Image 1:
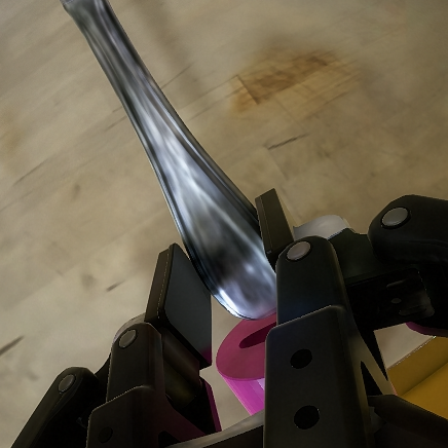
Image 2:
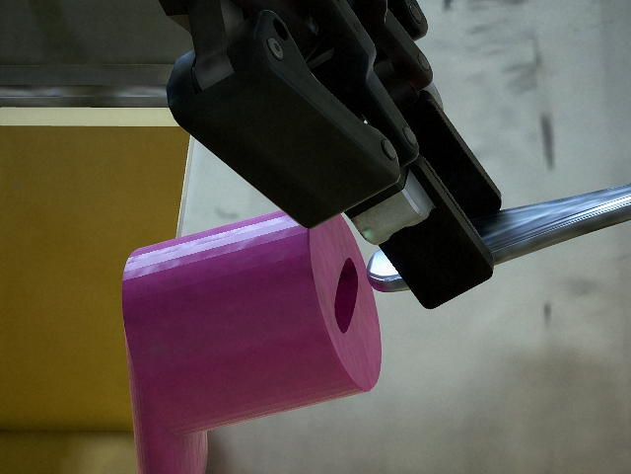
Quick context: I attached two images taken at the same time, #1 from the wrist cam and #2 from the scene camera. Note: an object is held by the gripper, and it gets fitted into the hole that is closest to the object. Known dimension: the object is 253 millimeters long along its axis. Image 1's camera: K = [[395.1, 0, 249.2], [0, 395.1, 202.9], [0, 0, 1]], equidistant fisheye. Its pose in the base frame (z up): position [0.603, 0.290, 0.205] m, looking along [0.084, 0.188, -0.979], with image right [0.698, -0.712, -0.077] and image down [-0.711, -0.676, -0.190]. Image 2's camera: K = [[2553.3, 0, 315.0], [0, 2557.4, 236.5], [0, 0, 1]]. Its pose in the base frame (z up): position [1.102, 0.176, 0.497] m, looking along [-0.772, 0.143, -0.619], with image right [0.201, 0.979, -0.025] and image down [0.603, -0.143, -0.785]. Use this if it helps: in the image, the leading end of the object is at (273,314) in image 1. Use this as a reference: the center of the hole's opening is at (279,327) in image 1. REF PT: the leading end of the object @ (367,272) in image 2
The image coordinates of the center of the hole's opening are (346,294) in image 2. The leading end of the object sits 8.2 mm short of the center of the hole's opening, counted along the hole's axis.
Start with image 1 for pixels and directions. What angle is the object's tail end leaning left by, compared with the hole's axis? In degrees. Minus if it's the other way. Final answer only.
1
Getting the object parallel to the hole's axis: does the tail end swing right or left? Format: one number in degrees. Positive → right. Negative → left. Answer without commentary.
1
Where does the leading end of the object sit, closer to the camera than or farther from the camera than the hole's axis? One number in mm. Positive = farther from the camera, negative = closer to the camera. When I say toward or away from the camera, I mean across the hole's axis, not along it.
-6.1
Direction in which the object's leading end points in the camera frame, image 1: [0.50, 0.85, 0.15]
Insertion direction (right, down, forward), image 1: [0.49, 0.86, 0.15]
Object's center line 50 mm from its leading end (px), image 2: (548,223)
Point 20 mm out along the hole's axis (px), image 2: (417,276)
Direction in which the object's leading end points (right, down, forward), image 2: [-0.93, 0.26, 0.27]
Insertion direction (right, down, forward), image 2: [-0.93, 0.24, 0.29]
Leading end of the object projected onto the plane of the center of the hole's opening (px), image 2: (337,280)
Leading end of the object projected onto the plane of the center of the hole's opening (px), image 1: (284,333)
